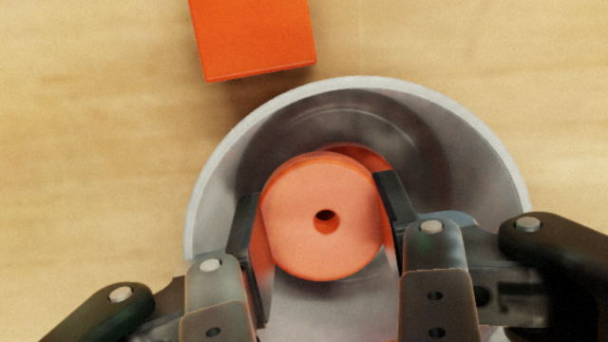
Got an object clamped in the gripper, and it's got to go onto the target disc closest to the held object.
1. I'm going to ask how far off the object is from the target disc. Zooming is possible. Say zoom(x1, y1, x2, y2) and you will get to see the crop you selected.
zoom(190, 30, 500, 340)
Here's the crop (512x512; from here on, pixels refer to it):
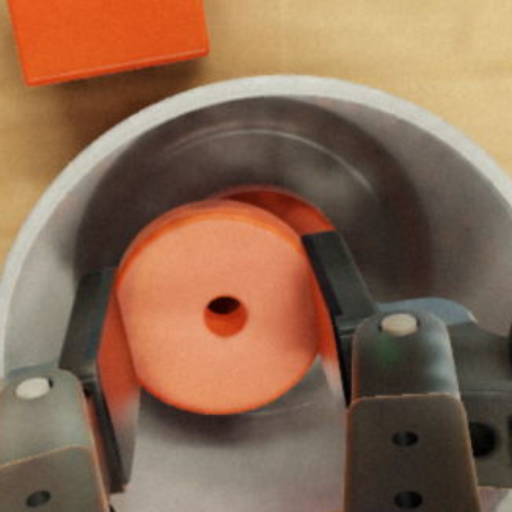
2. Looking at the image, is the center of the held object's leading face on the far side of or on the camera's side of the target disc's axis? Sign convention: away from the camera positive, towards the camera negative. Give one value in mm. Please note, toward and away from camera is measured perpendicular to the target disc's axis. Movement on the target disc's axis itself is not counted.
-3.6
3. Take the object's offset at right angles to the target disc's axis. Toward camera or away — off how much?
3.6 mm toward the camera.
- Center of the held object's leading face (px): (216, 297)
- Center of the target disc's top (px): (257, 284)
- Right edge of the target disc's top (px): (351, 265)
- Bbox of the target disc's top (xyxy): [161, 192, 352, 372]
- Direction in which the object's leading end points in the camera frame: [0.00, -0.29, 0.96]
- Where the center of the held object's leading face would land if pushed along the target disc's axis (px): (214, 275)
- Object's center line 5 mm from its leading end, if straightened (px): (217, 306)
